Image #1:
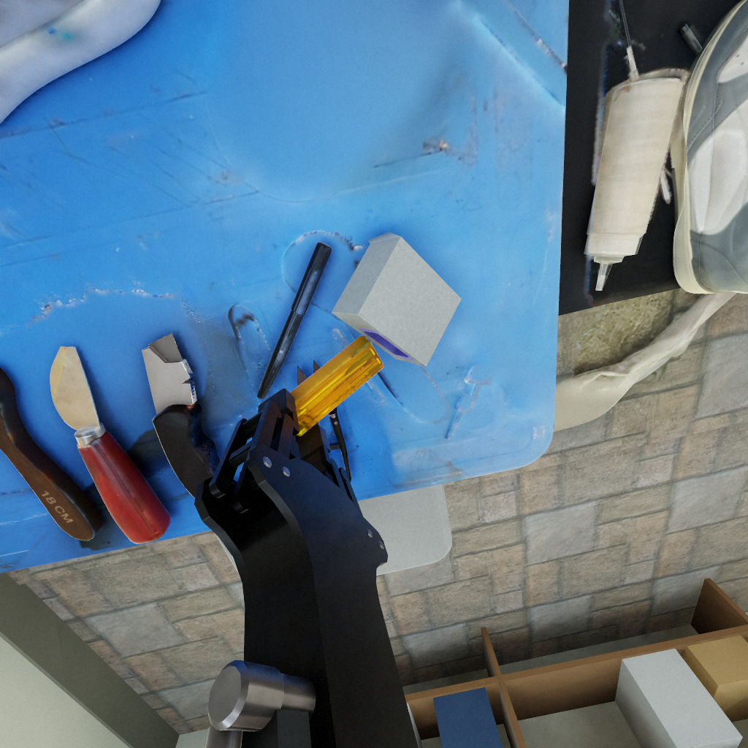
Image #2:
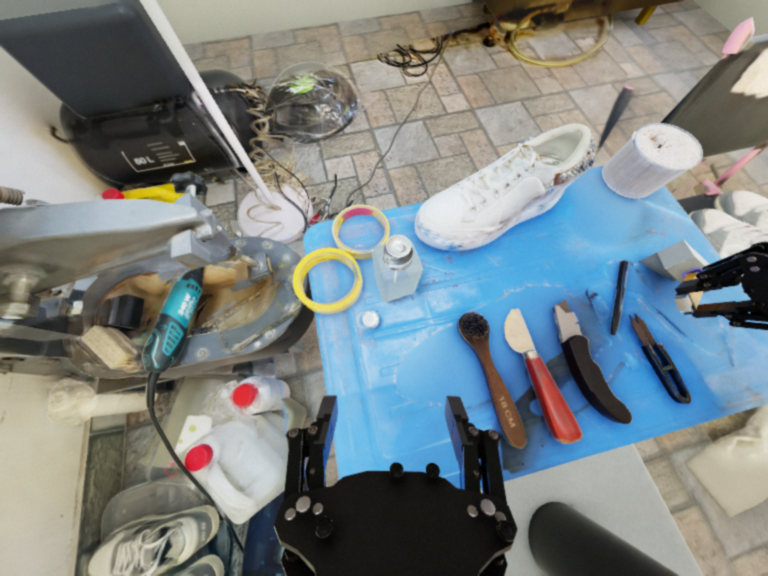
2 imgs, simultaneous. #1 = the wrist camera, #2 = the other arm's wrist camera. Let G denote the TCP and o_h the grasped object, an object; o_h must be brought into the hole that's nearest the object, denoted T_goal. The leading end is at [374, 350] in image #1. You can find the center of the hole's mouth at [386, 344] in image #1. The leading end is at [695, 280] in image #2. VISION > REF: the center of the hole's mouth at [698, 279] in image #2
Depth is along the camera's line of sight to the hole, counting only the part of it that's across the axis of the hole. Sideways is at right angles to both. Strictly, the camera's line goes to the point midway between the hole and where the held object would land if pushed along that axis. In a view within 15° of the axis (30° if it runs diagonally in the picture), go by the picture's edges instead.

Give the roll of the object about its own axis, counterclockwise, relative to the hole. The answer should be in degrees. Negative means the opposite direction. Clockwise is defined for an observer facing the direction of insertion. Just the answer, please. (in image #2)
-13
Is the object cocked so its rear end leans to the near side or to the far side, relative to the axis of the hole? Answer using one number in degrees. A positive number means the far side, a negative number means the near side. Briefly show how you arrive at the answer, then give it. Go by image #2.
Leading end at [695, 280]
50 mm back along its center line: [688, 296]
If it were straight, that would be at [709, 303]
The difference has a component of 10.3 px to the near side
At about 0.72 px/mm, that's 10.3 / 0.72 = 14.3 mm
Its rear end leans asin(14.3 / 50) = 17° that way, so its leading end points to the far side
=> -17
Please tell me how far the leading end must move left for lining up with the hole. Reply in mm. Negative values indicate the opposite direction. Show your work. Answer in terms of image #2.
Leading end at [695, 280], hole at [698, 279]
Gap along the axis ≈ 7.0 mm
Pushed straight in, it lands at [694, 277]
Its miss has a component of 3.2 px left
Scale that way ≈ 1.14 px/mm
Offset = 3.2 / 1.14 = 2.8 mm
=> -2.8
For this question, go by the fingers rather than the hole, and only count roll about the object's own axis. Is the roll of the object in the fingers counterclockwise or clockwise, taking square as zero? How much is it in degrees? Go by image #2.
Clockwise, 8°
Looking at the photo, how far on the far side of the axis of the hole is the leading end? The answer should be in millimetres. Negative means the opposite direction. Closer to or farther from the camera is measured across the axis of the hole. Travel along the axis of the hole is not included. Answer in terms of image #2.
-4.1
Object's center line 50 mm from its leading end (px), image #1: [306, 405]
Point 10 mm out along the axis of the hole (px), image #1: [378, 359]
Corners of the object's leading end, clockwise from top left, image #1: [361, 333], [371, 341], [385, 367], [376, 359]
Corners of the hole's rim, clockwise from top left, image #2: [683, 274], [699, 268], [714, 283], [698, 289]
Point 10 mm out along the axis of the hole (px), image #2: [701, 283]
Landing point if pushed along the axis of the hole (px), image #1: [379, 340]
